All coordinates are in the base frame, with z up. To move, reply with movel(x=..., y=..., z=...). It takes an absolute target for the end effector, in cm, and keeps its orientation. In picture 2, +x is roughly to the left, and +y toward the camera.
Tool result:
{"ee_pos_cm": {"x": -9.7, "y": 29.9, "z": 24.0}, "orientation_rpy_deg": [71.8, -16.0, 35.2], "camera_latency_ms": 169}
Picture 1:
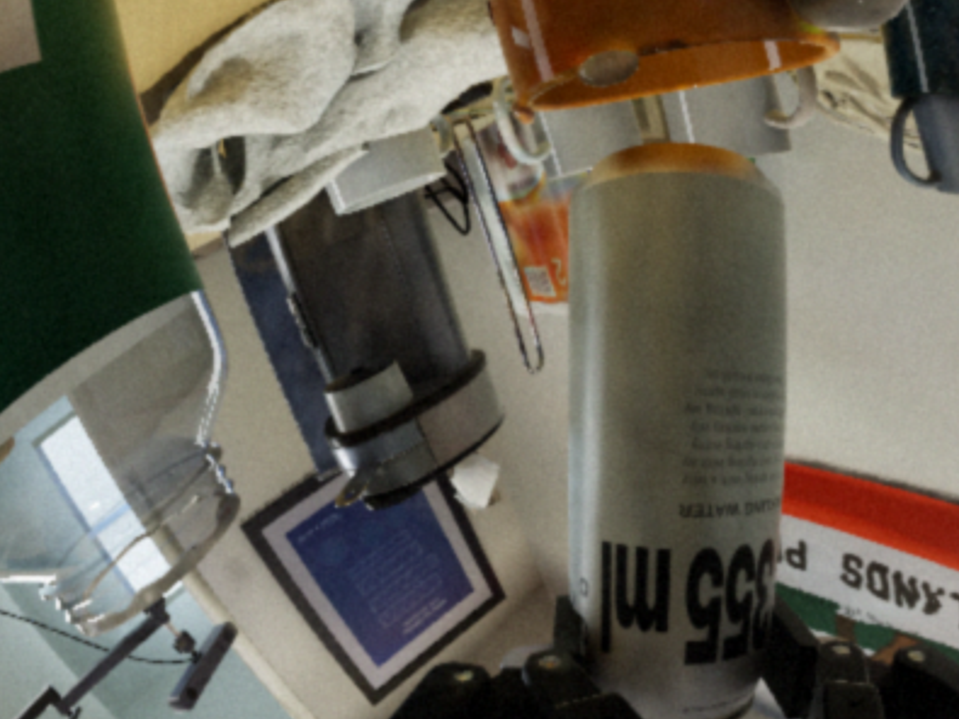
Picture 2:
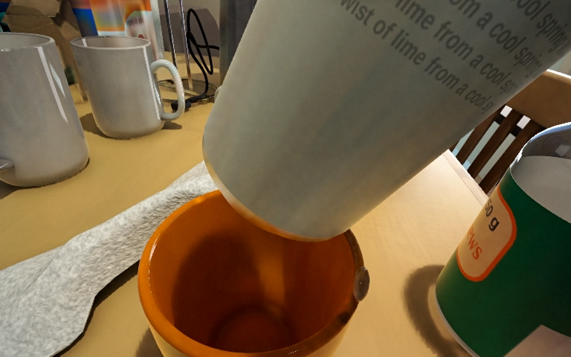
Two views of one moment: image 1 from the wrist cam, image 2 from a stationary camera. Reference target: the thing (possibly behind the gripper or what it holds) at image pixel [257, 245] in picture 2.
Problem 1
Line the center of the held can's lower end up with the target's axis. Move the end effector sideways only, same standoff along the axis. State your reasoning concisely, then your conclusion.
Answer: Now at {"x": -9.7, "y": 29.9, "z": 24.0}
Move by {"x": 0.5, "y": 0.5, "z": 0.0}
x: -9.7 + 0.5 = -9.2
y: 29.9 + 0.5 = 30.4
z: 24.0 + 0.0 = 24.0
Final answer: movel(x=-9.2, y=30.4, z=24.0)
